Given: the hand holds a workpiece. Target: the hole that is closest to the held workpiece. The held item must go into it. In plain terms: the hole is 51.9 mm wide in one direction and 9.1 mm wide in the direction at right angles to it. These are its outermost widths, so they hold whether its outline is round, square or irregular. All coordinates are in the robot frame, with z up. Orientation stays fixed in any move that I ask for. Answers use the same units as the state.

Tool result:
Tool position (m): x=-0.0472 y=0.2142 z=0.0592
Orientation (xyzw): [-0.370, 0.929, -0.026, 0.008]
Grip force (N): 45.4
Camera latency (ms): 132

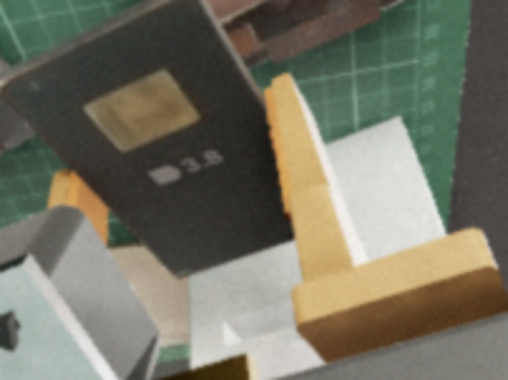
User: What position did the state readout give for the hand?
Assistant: x=-0.0472 y=0.2142 z=0.0592
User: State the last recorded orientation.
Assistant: [-0.370, 0.929, -0.026, 0.008]
